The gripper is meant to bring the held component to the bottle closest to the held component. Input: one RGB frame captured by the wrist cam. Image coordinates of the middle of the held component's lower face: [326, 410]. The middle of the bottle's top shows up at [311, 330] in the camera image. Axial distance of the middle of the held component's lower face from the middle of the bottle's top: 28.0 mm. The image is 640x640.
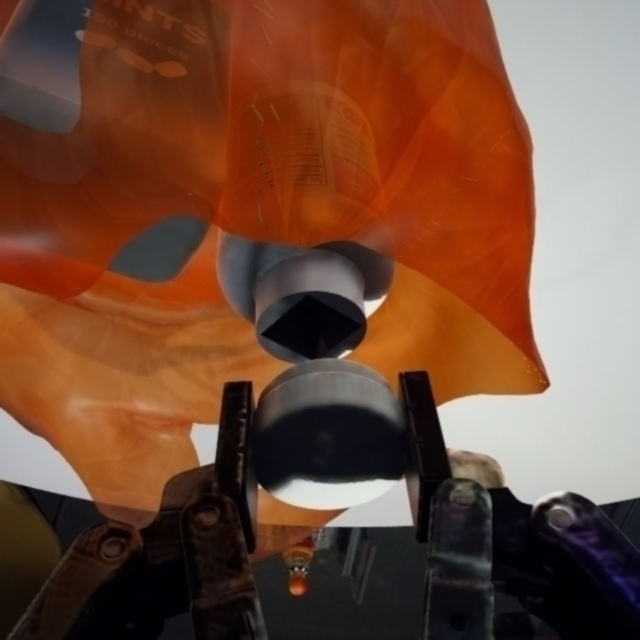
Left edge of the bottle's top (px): [255, 334]
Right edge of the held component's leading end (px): [396, 405]
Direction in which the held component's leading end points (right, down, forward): [-0.05, -0.62, 0.78]
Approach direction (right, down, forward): [-0.06, -0.74, 0.67]
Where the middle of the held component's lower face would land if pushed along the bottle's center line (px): [319, 330]
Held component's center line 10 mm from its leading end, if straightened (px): [329, 443]
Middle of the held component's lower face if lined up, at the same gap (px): [317, 410]
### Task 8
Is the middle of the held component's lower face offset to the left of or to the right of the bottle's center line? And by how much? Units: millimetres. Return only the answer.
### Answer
2.4 mm right
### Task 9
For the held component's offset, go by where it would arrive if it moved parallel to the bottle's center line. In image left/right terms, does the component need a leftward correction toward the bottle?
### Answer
Yes
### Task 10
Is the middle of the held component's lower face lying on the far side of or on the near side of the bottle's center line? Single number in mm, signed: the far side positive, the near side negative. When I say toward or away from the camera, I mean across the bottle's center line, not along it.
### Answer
0.3
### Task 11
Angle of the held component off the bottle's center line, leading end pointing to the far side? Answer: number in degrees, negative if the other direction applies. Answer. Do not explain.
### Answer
9
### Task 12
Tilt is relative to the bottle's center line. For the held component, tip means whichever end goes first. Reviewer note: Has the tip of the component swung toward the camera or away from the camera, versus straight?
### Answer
The tip has swung 9° away from the camera.
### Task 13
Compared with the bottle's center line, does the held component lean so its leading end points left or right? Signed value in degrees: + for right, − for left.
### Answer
0
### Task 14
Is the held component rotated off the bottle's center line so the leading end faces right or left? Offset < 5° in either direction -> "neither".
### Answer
neither
